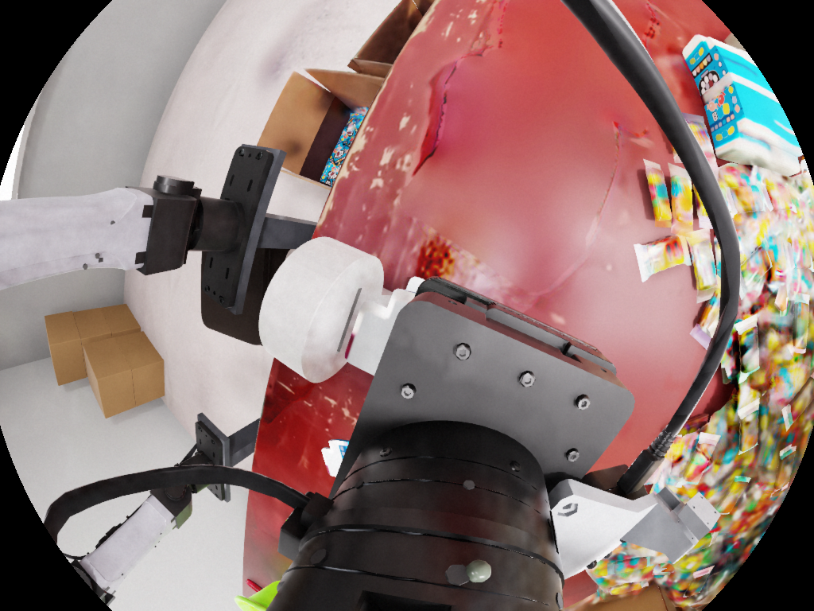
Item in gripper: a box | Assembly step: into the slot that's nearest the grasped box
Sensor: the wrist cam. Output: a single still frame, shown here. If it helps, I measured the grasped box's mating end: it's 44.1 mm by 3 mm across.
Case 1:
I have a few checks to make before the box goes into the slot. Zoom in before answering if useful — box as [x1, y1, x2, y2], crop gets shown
[280, 260, 420, 400]
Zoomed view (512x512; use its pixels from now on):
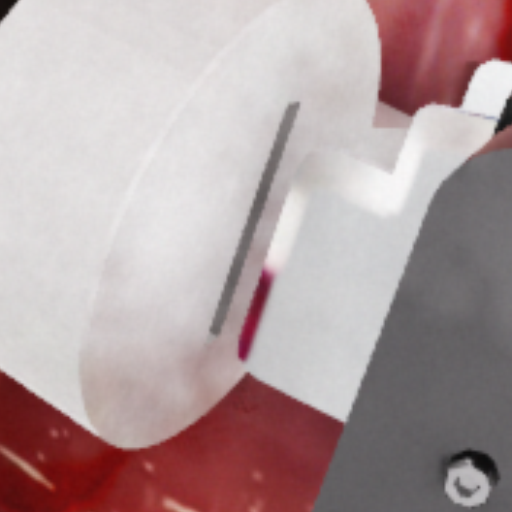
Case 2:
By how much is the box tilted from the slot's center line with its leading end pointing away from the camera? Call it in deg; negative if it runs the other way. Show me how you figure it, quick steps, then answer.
If it were straight, the box would be seen about 70° from end-on
It's seen about 75° from end-on
Its tail end leans 75 - 70 = 5° away from the camera, so its leading end points toward the camera
So: -5
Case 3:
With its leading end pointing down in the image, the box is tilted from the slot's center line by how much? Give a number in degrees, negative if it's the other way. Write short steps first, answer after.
Leading end at [269, 255]
10 mm back along its center line: [321, 280]
If it were straight, that would be at [319, 282]
The difference has a component of 2.8 px up in the image
At about 6.02 px/mm, that's 2.8 / 6.02 = 0.5 mm
Its tail end leans asin(0.5 / 10) = 3° that way, so its leading end points down in the image
So: 3
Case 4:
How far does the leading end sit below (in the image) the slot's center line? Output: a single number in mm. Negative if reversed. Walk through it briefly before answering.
Leading end at [269, 255], slot at [250, 226]
Gap along the axis ≈ 5.3 mm
Pushed straight in, it lands at [243, 241]
Its miss has a component of 15.9 px down in the image
Scale that way ≈ 5.88 px/mm
Offset = 15.9 / 5.88 = 2.7 mm
So: 2.7
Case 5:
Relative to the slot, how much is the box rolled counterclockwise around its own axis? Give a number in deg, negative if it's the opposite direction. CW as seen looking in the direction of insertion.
2
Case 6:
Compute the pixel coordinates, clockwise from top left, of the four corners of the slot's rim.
[287, 103], [301, 101], [219, 337], [204, 345]
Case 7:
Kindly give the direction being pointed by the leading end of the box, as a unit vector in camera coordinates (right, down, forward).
[-0.91, -0.40, 0.13]
